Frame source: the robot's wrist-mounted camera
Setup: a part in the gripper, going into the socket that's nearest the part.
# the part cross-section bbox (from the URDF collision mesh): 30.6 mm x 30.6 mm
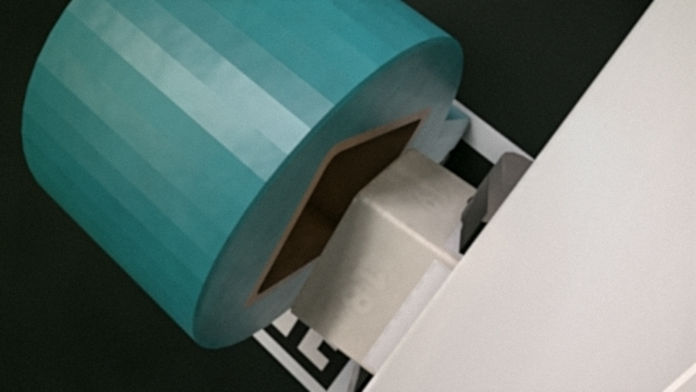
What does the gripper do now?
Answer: Tilt the part's rear end 5° down in the image and 6° closer to the camera, pivoting on its leading end. Shift the part 1.9 mm up in the image and 2.8 mm closer to the camera. Then slide it straight in.
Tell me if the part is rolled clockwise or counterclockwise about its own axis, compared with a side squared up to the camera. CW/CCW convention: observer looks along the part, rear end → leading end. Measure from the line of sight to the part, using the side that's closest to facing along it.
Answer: Counterclockwise
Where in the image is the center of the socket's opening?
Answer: (342, 203)
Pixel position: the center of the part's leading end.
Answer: (351, 224)
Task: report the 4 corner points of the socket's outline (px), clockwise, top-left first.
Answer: (332, 154), (424, 116), (348, 237), (253, 298)
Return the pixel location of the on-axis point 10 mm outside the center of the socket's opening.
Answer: (381, 236)
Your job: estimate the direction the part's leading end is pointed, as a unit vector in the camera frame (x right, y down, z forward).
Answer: [-0.81, -0.57, 0.15]
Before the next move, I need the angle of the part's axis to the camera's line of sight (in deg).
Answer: 83°
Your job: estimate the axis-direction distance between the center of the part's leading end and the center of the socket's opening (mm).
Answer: 3.5 mm
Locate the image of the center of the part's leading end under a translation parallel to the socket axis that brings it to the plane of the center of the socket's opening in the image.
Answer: (338, 213)
